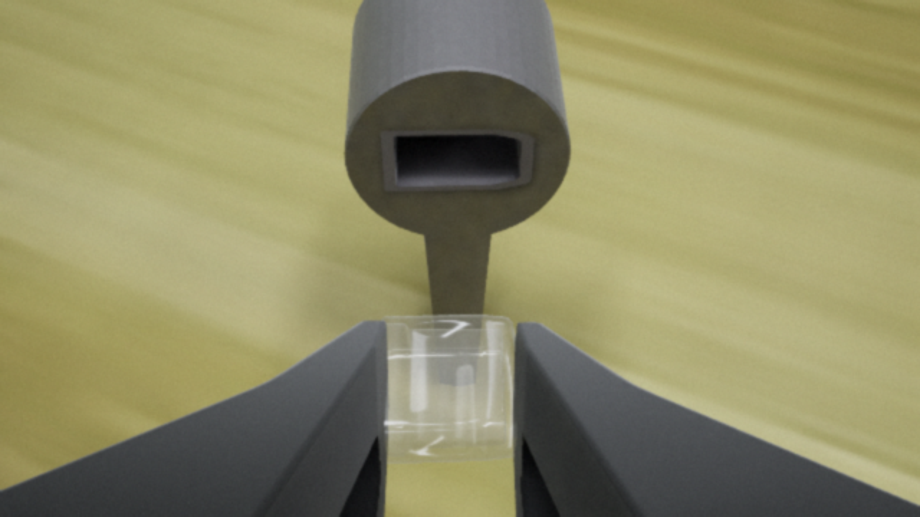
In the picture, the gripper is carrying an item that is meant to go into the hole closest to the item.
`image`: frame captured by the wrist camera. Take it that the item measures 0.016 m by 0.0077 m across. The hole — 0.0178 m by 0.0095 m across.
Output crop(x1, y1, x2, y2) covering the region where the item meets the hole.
crop(170, 37, 650, 517)
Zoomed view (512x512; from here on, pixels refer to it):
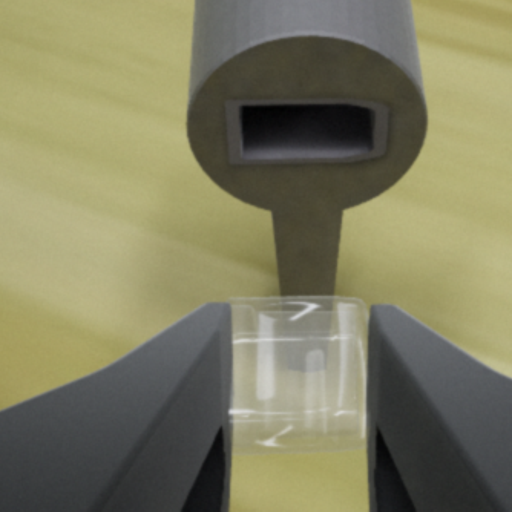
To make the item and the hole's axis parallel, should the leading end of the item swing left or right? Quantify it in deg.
1 deg left
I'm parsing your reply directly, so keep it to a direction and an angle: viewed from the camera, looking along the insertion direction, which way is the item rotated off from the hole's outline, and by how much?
counterclockwise 2°
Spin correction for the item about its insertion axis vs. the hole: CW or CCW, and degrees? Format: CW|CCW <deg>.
CW 2
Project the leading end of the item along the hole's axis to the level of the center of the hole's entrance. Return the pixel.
(292, 128)
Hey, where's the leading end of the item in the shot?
(297, 310)
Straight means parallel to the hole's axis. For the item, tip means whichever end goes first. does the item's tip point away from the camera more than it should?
no
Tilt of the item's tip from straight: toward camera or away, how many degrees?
Toward, 6°
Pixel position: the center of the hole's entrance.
(307, 131)
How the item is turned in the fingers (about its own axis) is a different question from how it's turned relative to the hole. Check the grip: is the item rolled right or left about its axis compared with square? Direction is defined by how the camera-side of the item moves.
Left
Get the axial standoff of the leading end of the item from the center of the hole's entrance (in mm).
31.2
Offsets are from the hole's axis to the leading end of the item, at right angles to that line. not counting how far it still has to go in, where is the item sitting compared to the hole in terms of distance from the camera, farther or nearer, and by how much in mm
nearer, 0.7 mm
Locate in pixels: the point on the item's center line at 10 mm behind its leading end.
(297, 386)
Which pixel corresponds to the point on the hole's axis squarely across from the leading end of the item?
(314, 313)
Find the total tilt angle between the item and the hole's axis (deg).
6
